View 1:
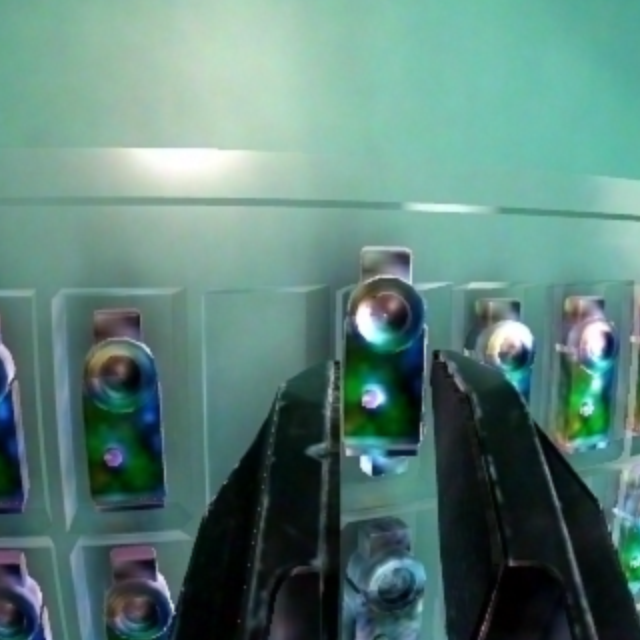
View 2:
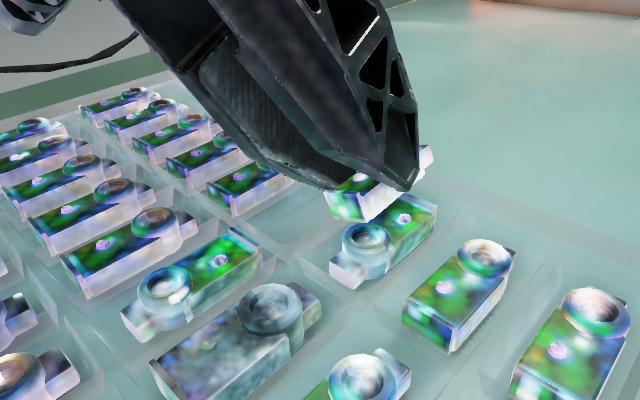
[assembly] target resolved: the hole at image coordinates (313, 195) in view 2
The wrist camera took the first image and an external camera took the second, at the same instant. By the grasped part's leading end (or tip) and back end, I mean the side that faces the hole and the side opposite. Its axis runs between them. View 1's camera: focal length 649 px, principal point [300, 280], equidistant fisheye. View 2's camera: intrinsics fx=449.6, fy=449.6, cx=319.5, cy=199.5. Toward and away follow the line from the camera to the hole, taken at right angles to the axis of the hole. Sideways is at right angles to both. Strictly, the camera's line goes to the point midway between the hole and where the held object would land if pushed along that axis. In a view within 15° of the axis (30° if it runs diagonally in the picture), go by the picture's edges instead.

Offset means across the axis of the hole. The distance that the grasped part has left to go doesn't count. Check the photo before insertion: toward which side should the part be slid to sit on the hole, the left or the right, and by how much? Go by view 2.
The left, 20.7 mm
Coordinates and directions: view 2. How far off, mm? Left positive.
-20.7 mm
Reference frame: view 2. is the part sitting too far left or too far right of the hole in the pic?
too far right
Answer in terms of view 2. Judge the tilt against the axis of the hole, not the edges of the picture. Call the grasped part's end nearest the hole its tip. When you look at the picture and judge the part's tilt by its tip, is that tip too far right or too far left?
The tip is too far right.
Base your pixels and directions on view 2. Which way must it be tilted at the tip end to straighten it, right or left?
left
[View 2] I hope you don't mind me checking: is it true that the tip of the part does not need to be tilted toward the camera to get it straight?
Yes
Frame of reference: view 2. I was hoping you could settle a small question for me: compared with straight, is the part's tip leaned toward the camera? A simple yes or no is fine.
Yes
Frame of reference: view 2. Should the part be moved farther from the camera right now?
Yes
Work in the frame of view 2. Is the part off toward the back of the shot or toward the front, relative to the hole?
Toward the front
